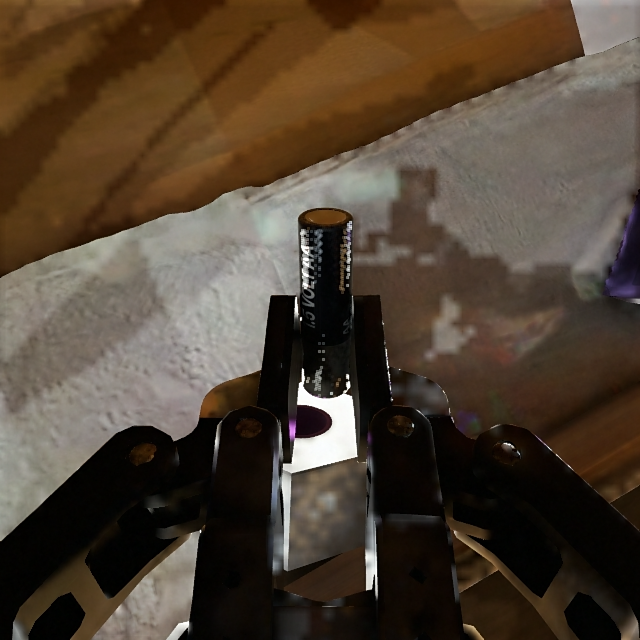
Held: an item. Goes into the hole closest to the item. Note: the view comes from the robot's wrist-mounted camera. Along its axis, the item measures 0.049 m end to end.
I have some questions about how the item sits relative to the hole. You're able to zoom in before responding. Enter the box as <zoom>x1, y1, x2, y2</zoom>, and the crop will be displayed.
<zoom>200, 230, 510, 540</zoom>
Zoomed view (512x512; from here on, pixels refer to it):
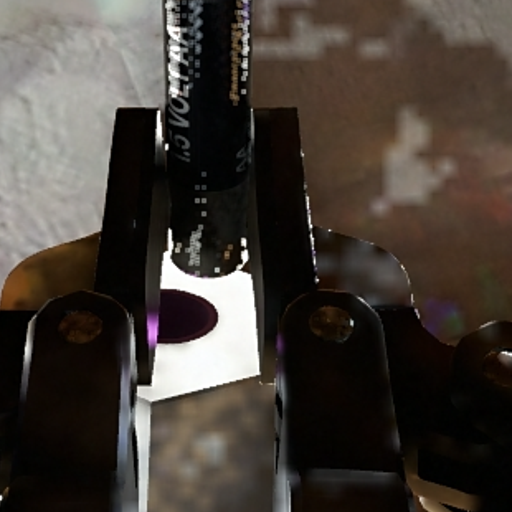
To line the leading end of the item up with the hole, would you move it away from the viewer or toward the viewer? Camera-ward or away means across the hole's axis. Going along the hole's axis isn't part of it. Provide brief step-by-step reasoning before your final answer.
Leading end at (208, 260), hole at (165, 314)
Gap along the axis ≈ 11.7 mm
Pushed straight in, it lands at (205, 322)
Its miss has a component of 5.3 px toward the viewer
Scale that way ≈ 2.93 px/mm
Offset = 5.3 / 2.93 = 1.8 mm
=> away
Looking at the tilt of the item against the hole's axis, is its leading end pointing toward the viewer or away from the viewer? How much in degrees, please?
11° away
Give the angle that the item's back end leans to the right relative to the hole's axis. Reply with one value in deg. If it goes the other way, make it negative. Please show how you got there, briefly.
Leading end at (208, 260)
30 mm back along its center line: (214, 99)
If it were straight, that would be at (218, 86)
The difference has a component of 4.4 px to the left
At about 6.53 px/mm, that's 4.4 / 6.53 = 0.7 mm
Its back end leans asin(0.7 / 30) = 1° that way, so its leading end points to the right
=> -1
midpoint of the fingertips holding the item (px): (208, 153)
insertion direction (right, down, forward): [-0.05, 0.94, 0.33]
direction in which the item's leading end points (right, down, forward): [-0.02, 0.87, 0.50]
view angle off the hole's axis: 61°
